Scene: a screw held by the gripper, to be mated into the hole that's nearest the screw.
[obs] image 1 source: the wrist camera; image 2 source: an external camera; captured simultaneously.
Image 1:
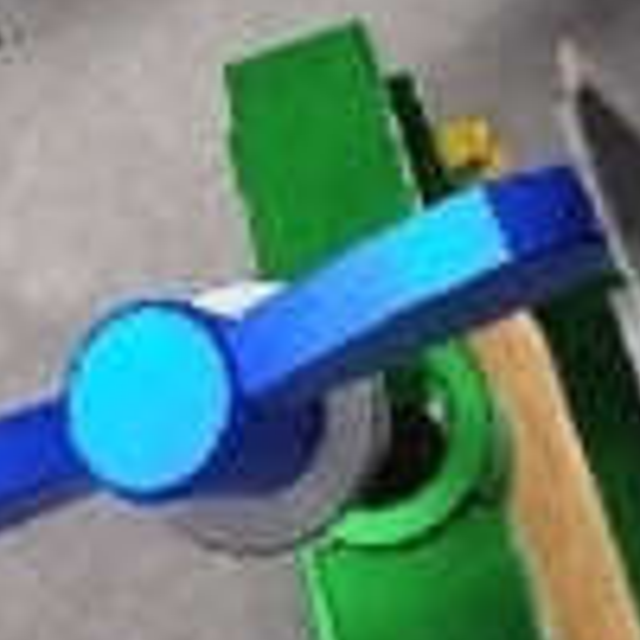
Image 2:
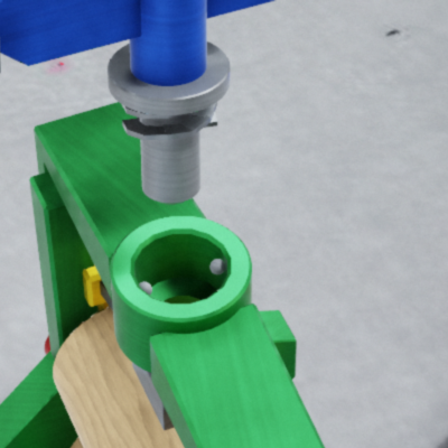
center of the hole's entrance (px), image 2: [181, 265]
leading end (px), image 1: [342, 425]
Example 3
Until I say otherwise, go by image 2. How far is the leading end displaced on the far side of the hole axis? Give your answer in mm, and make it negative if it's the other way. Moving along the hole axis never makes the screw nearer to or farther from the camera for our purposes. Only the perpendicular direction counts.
5
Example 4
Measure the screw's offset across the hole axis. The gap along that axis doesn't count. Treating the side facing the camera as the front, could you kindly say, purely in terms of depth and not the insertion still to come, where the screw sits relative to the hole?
Behind it
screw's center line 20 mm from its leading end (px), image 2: [169, 110]
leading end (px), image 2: [171, 191]
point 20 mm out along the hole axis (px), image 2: [178, 200]
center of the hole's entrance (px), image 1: [371, 421]
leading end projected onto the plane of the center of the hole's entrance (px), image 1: [379, 459]
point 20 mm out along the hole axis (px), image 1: [330, 379]
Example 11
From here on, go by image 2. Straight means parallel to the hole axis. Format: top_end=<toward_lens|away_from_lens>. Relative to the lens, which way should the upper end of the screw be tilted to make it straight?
top_end=toward_lens
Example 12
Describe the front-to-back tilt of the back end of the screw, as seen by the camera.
Leaning away from the camera
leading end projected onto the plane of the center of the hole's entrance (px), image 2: [173, 250]
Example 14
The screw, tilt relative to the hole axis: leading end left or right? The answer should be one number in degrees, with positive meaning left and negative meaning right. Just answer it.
1
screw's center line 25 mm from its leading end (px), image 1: [268, 415]
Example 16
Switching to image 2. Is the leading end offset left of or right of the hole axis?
left
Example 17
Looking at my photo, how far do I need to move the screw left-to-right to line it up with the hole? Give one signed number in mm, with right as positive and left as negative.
+1 mm
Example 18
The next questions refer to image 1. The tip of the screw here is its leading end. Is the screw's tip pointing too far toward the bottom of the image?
No
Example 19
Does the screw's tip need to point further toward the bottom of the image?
Yes
